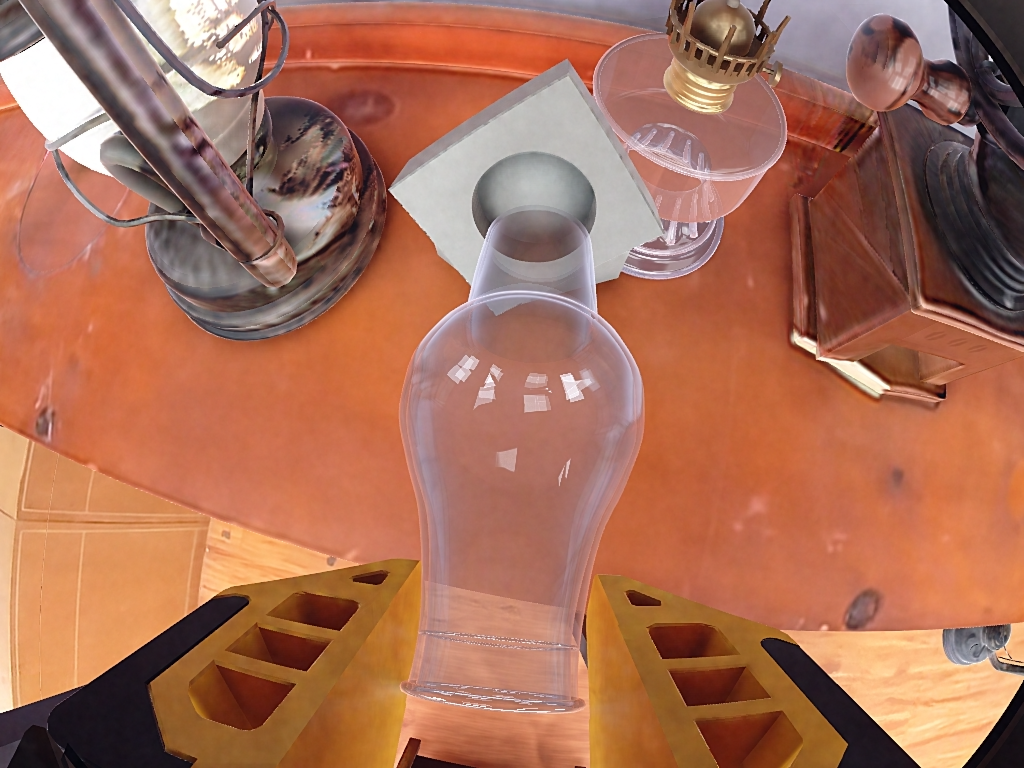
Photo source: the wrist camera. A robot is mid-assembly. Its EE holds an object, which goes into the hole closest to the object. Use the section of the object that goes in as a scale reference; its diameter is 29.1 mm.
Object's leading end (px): (538, 245)
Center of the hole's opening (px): (533, 209)
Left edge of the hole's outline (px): (471, 204)
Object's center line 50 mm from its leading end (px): (522, 416)
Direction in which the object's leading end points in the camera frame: [0.09, -0.85, 0.52]
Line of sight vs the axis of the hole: 25°
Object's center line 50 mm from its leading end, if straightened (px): (527, 378)
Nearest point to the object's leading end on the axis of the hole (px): (532, 222)
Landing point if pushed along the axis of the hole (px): (539, 232)
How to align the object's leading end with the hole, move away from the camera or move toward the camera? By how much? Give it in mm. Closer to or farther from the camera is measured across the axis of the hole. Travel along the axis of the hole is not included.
Toward, 7 mm
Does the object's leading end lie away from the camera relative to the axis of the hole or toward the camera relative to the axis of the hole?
Away
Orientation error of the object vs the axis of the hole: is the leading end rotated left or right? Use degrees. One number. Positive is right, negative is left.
0
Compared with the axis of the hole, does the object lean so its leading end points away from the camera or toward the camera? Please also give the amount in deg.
Toward, 14°
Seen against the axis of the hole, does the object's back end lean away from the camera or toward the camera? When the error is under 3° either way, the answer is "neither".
Away
